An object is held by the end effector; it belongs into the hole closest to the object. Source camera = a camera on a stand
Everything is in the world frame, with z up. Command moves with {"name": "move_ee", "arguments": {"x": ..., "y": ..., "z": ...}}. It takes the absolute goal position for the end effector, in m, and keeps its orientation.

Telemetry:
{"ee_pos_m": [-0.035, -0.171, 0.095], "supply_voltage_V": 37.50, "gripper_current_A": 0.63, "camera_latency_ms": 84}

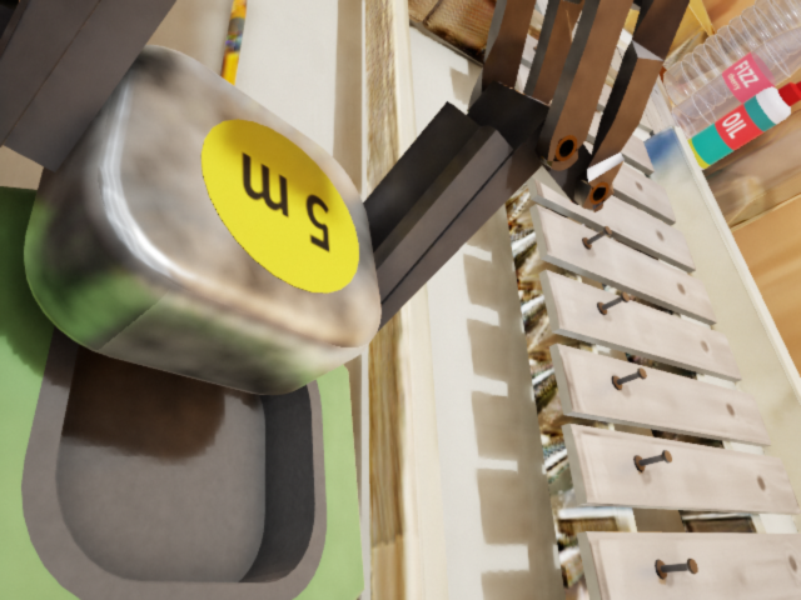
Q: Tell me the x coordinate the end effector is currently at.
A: -0.035 m
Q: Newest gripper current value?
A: 0.63 A
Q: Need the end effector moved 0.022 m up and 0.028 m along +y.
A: {"name": "move_ee", "arguments": {"x": -0.035, "y": -0.143, "z": 0.117}}
